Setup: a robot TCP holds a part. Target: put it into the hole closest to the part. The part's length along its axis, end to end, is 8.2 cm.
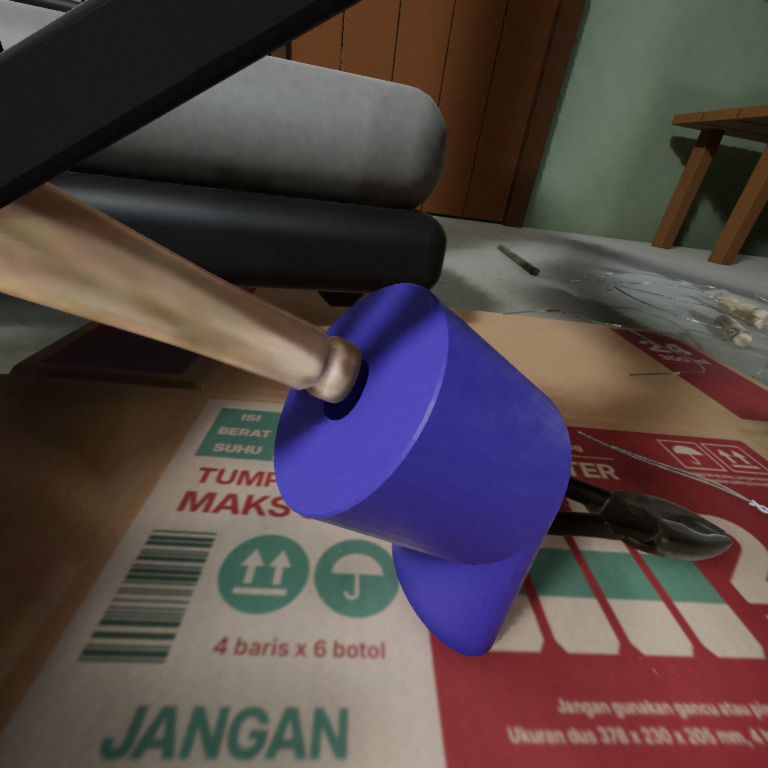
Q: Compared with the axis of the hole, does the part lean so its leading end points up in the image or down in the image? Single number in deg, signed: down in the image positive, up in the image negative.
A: -6
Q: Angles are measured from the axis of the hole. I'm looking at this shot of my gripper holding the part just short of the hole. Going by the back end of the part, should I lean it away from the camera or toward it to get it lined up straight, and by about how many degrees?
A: Away from the camera, 5°
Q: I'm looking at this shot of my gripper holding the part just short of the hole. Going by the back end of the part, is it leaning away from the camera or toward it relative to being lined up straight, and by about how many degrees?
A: Toward the camera, 5°
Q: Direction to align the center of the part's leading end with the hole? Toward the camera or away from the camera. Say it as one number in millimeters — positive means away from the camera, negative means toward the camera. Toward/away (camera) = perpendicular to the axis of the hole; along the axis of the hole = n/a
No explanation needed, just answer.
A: 0.5
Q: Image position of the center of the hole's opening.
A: (345, 388)
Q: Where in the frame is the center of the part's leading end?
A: (342, 373)
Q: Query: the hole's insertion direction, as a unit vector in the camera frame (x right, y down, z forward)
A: [0.70, 0.44, 0.56]
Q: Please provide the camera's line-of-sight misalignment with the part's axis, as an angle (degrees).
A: 57°
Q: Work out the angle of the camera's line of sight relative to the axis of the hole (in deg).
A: 60°
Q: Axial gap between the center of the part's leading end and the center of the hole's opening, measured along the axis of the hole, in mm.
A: 3.0 mm
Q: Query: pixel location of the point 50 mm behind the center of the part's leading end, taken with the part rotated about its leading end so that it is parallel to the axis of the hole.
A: (108, 234)
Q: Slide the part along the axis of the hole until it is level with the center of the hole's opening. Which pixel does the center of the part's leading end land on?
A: (352, 379)
